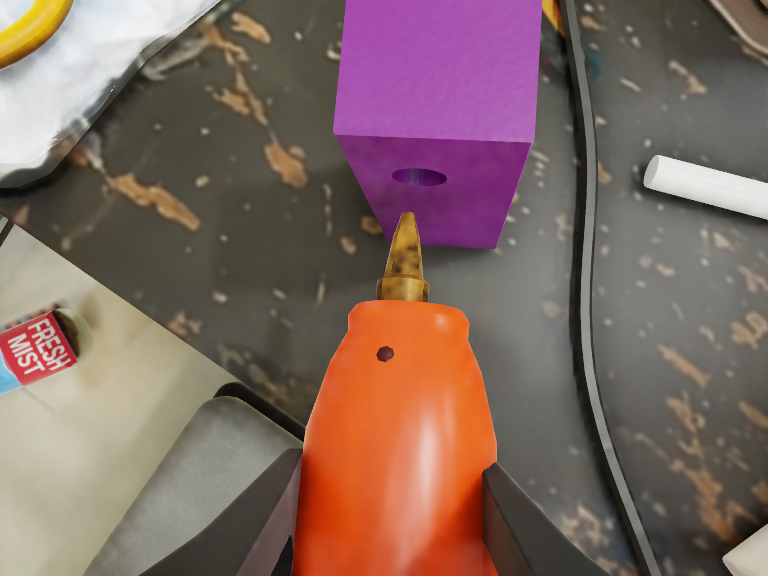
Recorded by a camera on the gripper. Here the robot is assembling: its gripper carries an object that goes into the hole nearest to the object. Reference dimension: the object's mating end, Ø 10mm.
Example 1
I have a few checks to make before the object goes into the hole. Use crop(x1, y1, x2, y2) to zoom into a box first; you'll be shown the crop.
crop(290, 100, 560, 370)
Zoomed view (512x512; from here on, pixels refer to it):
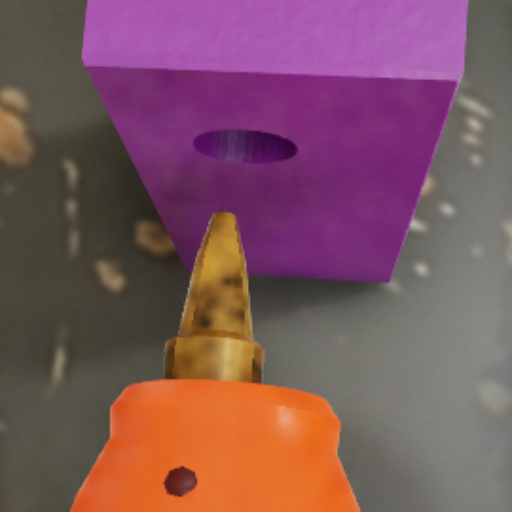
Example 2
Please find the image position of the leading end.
(224, 215)
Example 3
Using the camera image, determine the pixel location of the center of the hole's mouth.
(244, 147)
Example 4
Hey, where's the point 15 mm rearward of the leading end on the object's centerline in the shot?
(213, 357)
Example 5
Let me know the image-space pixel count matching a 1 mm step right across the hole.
9.3
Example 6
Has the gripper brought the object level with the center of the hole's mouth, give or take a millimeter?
No
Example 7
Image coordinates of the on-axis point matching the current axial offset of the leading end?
(238, 225)
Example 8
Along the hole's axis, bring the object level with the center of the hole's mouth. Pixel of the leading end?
(230, 134)
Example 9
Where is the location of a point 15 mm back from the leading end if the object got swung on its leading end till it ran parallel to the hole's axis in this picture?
(212, 359)
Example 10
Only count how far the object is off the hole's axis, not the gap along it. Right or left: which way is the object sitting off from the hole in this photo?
left
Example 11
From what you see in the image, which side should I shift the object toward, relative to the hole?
The right
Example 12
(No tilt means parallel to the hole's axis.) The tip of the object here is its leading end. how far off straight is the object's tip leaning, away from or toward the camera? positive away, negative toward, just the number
+4.7°
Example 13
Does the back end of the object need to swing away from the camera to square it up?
Yes
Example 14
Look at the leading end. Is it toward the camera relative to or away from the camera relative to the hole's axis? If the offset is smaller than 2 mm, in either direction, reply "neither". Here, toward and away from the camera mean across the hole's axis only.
Toward
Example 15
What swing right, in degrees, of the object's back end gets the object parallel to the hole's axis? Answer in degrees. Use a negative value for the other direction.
-0.7
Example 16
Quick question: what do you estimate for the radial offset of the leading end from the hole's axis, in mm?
4.1
